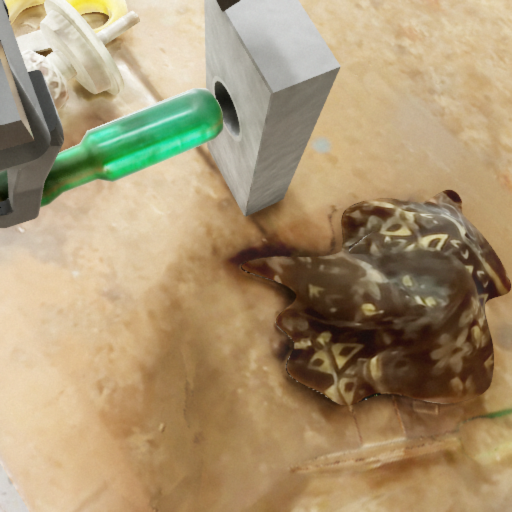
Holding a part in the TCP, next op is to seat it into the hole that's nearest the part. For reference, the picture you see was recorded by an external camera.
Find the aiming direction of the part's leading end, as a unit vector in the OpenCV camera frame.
[0.86, -0.44, 0.24]
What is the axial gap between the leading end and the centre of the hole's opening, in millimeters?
4.0
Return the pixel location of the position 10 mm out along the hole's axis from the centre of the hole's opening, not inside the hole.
(207, 117)
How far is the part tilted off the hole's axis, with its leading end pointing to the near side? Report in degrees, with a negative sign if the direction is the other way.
-2.1
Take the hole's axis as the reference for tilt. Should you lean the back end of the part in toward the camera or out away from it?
away
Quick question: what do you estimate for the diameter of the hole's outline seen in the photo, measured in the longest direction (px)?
59
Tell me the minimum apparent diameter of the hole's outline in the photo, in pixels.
16
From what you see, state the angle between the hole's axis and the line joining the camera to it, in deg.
73.7
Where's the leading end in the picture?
(218, 108)
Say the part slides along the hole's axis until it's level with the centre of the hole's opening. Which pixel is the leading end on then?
(226, 105)
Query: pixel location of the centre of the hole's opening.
(226, 109)
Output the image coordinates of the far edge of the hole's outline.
(219, 112)
